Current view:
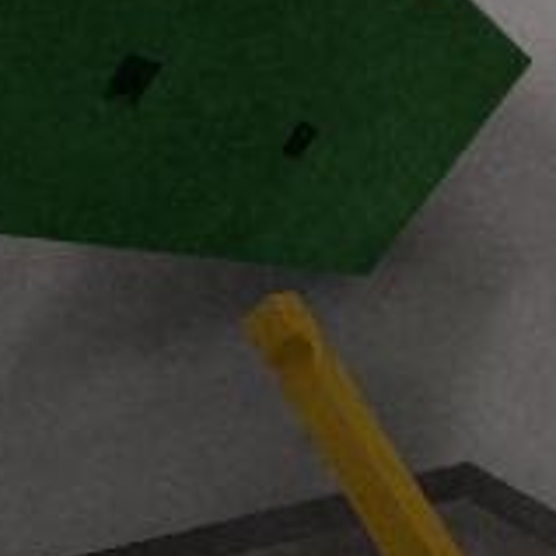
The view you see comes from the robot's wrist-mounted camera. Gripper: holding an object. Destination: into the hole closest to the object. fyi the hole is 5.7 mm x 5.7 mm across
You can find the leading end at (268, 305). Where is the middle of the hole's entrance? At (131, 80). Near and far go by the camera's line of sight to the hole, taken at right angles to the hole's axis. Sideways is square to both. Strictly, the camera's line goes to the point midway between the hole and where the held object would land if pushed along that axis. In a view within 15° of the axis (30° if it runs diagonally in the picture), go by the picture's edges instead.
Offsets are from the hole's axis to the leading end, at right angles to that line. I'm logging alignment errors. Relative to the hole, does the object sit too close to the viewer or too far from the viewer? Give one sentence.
It sits too far from the viewer.

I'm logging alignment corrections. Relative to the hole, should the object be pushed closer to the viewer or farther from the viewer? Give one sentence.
It should be pushed closer to the viewer.

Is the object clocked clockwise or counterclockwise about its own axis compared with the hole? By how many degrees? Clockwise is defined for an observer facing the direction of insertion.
Hard to tell from this view: somewhere between 20° clockwise and 7° counterclockwise. A closer look or another angle would help.

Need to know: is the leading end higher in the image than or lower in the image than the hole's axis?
lower

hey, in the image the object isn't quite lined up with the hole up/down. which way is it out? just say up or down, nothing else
down

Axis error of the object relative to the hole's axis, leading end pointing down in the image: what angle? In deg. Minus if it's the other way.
-13

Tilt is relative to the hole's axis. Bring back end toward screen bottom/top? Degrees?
Toward screen top, 13°
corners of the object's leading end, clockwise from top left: (238, 320), (271, 291), (296, 291), (265, 318)
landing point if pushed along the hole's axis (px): (125, 164)
